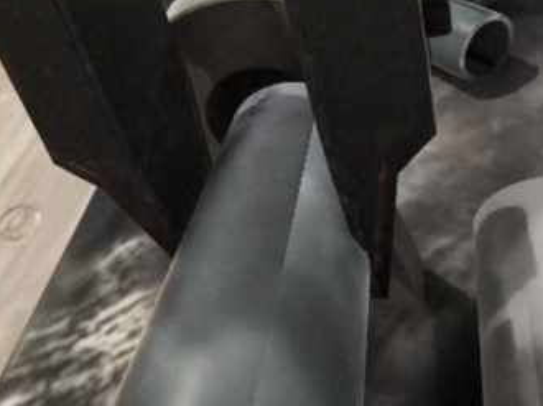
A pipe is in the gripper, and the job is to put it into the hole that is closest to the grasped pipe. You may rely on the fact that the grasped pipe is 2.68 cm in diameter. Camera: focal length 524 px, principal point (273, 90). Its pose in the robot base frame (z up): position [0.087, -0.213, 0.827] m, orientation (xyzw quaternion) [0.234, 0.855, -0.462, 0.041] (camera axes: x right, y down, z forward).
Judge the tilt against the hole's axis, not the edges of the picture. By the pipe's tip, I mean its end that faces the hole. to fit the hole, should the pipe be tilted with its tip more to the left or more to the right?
left
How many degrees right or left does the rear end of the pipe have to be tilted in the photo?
2° right.
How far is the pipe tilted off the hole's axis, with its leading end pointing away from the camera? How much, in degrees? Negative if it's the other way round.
+5
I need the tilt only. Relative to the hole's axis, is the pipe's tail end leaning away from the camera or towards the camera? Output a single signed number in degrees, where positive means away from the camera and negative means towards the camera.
-5
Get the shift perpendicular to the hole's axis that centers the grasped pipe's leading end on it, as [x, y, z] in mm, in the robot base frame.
[7.1, -4.6, -2.1]
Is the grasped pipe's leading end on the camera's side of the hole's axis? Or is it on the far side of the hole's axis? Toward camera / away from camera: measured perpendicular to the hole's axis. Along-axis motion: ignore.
Camera's side
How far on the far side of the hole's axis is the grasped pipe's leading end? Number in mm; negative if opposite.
-5.5
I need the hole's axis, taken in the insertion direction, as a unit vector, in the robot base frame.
[-0.54, -0.84, 0.00]
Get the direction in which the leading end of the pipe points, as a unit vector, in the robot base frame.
[-0.53, -0.84, -0.09]
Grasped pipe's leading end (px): (302, 142)
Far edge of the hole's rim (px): (262, 167)
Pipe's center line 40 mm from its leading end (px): (254, 350)
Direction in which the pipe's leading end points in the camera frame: [0.19, -0.56, 0.81]
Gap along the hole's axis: 8.9 mm
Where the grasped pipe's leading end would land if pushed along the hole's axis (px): (308, 110)
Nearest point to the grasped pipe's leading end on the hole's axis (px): (262, 154)
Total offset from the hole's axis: 8.7 mm
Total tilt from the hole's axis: 5°
